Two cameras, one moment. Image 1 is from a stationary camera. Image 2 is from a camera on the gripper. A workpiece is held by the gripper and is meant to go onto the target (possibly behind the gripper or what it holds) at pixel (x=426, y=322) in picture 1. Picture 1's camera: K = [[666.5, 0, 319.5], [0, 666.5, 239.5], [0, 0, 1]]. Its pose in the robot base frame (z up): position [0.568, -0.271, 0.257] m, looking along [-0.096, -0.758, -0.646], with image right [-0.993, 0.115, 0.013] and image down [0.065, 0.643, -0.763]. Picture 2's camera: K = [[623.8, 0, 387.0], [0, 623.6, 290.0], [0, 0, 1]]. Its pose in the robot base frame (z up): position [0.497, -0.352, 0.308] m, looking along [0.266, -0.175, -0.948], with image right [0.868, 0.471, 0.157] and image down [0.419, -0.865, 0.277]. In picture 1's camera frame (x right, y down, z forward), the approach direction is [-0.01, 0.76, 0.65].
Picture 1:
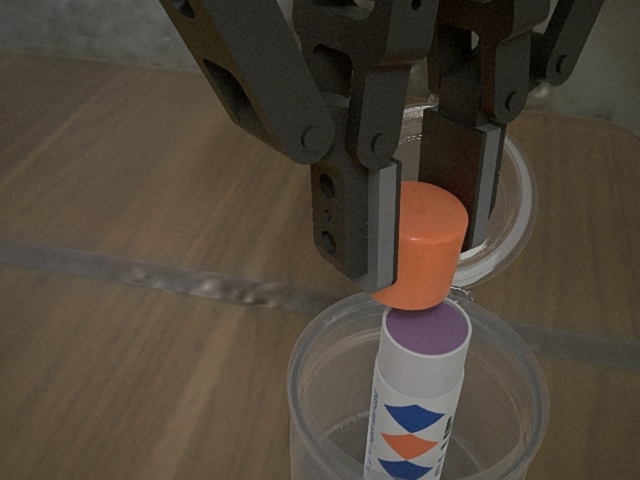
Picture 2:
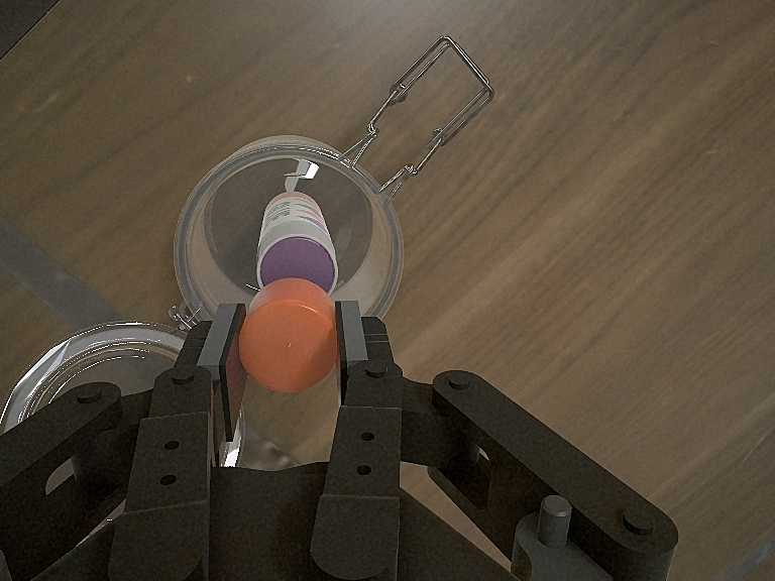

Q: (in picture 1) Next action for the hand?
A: Swing the workpiece's back end 4 degrees left, pivoting on its leading end. Move the workpiece 8.2 mm right and 10.7 mm toward the camera. Then guide it straight on.
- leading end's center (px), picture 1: [404, 276]
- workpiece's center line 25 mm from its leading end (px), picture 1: [418, 207]
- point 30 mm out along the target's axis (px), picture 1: [440, 241]
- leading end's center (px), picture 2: [292, 320]
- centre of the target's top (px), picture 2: [297, 273]
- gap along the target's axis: 6.3 mm
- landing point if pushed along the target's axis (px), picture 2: [292, 314]
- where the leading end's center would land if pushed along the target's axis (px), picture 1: [401, 291]
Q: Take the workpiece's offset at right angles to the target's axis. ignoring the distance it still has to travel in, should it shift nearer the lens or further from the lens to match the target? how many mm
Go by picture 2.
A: nearer the lens, 13.3 mm
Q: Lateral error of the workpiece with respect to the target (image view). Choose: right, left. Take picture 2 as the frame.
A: Left
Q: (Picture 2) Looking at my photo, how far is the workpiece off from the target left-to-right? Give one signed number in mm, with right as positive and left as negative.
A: -2.5 mm
